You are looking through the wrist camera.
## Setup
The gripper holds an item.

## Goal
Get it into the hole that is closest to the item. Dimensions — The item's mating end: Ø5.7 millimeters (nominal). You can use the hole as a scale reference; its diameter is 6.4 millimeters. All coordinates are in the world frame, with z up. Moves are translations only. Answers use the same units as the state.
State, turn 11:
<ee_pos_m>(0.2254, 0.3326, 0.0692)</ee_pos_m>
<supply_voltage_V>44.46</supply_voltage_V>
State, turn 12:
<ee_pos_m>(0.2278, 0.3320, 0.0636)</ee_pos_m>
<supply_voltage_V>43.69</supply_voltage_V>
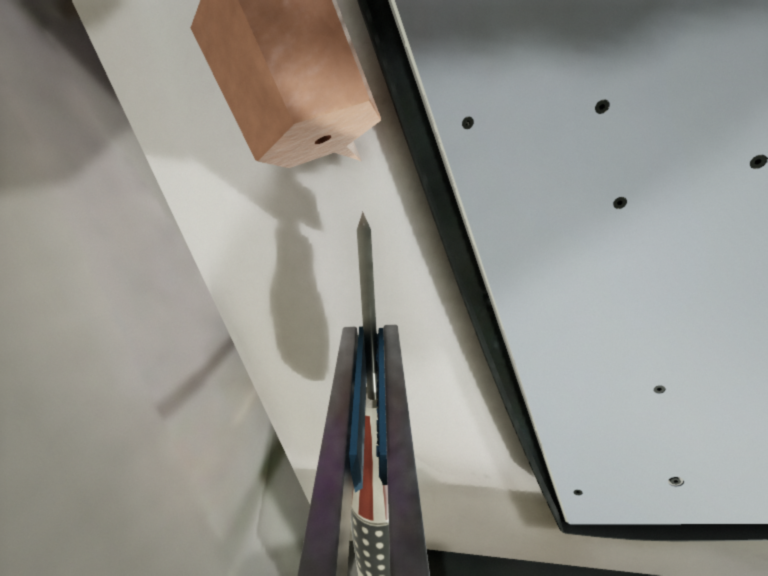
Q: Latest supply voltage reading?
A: 43.69 V
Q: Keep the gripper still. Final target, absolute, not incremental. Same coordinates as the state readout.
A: (0.2278, 0.3320, 0.0636)
